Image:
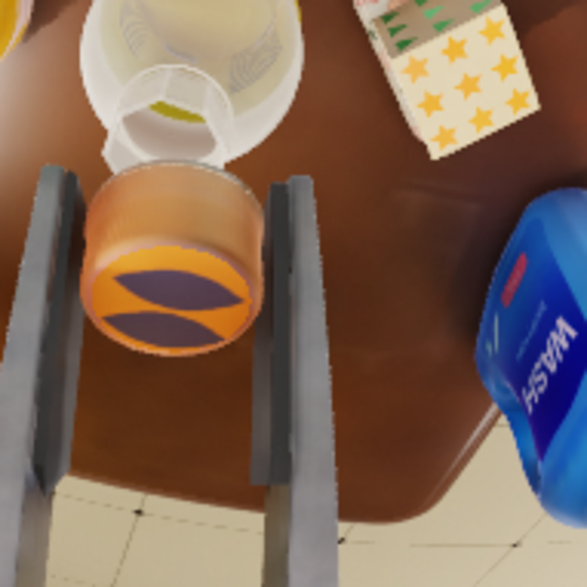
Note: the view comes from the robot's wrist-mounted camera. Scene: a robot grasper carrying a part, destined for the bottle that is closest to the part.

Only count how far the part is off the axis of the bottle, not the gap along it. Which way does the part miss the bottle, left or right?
right

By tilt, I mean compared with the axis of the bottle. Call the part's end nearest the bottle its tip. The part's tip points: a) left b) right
a

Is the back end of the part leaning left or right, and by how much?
Right, 6°

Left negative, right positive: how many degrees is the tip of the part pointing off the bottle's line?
-6°

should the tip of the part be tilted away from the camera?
yes
